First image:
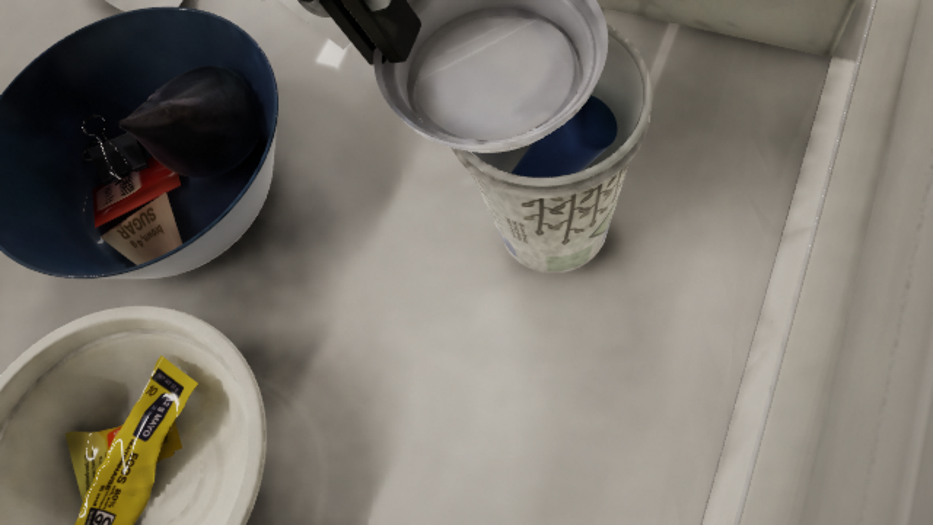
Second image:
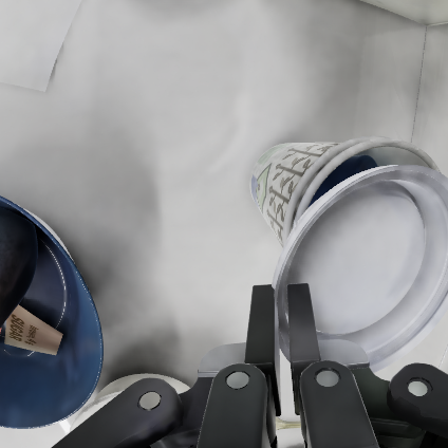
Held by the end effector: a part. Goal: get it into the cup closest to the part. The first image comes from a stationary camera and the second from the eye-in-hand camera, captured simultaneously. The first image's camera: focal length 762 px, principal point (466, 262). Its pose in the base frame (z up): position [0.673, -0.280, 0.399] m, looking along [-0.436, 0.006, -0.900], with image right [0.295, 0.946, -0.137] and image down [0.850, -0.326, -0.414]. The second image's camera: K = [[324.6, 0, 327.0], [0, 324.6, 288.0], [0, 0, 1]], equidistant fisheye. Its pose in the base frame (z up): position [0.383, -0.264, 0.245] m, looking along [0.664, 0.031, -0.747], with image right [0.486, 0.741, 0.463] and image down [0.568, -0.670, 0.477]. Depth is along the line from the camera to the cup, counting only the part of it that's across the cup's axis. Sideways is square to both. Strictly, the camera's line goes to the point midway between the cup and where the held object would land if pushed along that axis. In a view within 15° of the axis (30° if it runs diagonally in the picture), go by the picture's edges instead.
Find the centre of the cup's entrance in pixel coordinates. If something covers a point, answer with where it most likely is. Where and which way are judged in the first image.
(543, 91)
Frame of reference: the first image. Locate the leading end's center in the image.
(493, 76)
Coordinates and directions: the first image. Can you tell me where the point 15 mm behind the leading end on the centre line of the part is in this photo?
(490, 53)
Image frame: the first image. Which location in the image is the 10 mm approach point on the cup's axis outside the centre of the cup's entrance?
(542, 76)
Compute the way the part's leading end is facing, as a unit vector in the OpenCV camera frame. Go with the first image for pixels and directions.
[0.13, 0.40, 0.91]
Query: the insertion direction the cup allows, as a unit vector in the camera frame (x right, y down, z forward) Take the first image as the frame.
[0.14, 0.41, 0.90]
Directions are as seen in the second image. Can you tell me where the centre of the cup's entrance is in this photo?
(382, 236)
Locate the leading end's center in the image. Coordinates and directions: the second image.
(360, 264)
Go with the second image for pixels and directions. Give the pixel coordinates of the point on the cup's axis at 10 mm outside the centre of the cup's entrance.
(396, 244)
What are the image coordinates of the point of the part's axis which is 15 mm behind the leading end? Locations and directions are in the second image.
(381, 281)
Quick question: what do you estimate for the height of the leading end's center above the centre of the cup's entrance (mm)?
11.5
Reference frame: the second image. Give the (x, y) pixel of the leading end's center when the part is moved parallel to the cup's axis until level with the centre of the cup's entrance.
(346, 253)
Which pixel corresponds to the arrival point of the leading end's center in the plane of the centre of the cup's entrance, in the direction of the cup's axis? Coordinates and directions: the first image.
(496, 93)
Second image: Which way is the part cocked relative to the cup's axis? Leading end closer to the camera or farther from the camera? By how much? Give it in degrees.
1° closer
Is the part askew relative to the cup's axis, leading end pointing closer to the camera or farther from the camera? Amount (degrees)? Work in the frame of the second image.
1° closer
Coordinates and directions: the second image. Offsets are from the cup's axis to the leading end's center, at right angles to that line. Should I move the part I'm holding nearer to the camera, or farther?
I should move it farther.
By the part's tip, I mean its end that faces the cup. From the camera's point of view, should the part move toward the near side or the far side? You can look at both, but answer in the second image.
Toward the far side.
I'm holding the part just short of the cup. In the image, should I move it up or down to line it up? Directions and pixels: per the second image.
up
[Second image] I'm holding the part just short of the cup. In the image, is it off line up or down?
down
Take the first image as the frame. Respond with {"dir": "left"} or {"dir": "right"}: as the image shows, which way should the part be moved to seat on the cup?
{"dir": "right"}
